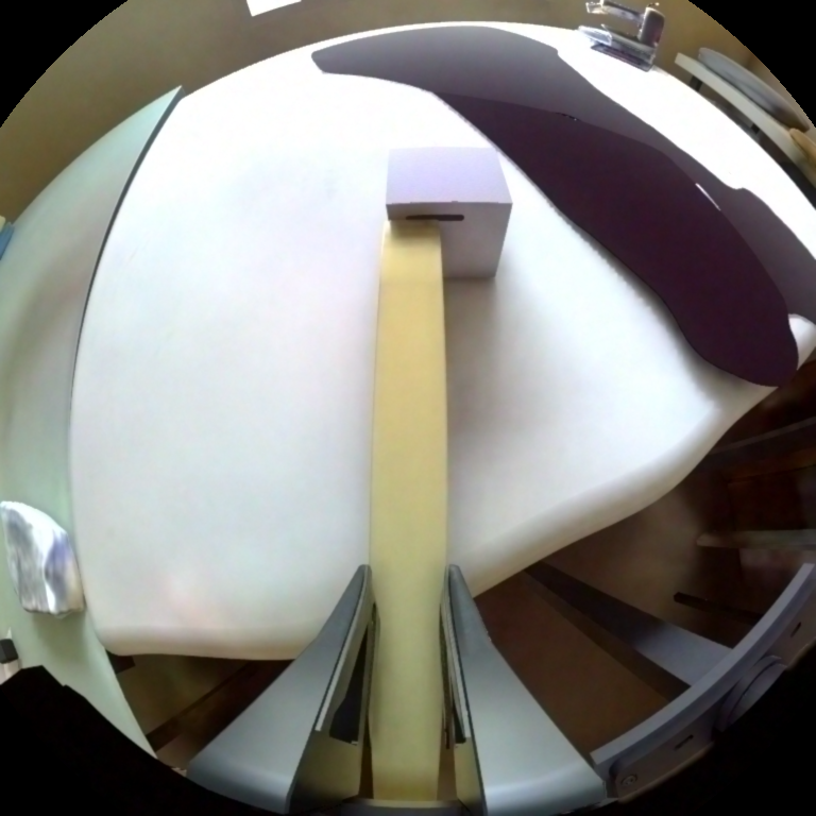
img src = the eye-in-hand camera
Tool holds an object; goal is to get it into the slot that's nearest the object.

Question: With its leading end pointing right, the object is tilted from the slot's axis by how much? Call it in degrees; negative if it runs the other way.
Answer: 1
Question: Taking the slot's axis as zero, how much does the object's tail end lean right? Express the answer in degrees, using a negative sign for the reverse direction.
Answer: -1
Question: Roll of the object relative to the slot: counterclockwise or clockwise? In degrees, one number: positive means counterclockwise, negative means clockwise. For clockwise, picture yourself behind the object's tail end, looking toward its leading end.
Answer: -1
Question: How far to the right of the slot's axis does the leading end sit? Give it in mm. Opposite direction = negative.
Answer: -11
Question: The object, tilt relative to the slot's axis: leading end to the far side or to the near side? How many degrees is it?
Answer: 0°
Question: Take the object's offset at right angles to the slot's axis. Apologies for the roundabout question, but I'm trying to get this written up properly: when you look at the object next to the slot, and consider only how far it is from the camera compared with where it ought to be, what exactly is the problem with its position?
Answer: It's too far from the camera
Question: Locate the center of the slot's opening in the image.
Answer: x=434, y=217
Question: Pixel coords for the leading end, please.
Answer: x=411, y=221
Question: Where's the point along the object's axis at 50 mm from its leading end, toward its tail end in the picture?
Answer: x=410, y=307
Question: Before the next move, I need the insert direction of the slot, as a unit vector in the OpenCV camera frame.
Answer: [0.00, -0.96, 0.27]
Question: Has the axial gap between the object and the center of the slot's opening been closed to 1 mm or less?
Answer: Yes
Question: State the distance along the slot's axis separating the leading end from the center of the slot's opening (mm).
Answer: 1 mm
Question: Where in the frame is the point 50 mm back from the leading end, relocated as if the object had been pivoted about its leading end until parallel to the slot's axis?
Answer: x=412, y=308
